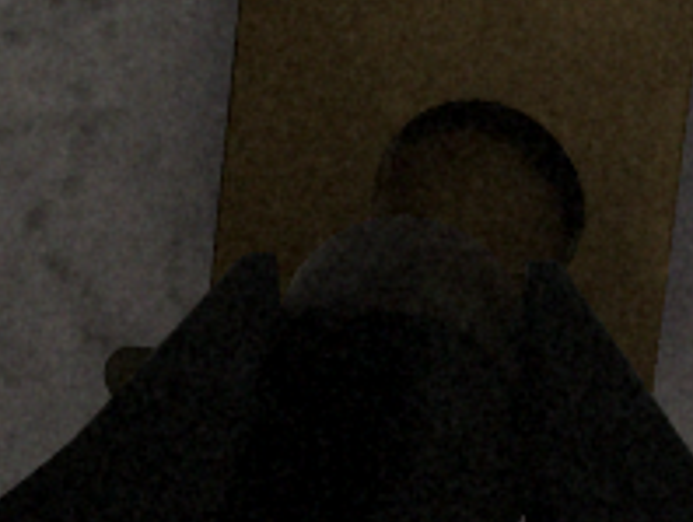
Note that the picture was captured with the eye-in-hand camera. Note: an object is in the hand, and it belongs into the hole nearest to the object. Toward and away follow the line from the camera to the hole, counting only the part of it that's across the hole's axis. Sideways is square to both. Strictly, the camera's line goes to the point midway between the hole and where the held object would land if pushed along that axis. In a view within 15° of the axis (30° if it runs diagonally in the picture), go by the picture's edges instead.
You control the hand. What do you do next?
Tilt the object's rear end 8.5° left and 4.9° away from the camera, pivoting on its leading end. Move the object 1.0 mm right and 3.3 mm toward the camera. Then push it straight in.
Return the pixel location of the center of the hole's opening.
[476, 205]
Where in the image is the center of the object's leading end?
[403, 338]
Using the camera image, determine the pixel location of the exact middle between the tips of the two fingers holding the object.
[400, 310]
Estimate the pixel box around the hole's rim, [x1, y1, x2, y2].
[372, 99, 584, 311]
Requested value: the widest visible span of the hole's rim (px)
219
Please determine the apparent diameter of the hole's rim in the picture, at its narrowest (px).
203
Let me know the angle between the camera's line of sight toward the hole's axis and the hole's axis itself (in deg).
19.9
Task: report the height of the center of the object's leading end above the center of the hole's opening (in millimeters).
32.4
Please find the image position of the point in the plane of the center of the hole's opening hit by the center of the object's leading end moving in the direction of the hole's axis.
[457, 225]
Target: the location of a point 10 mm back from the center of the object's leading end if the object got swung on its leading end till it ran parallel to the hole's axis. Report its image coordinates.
[379, 386]
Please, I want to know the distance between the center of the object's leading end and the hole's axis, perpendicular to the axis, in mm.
3.4
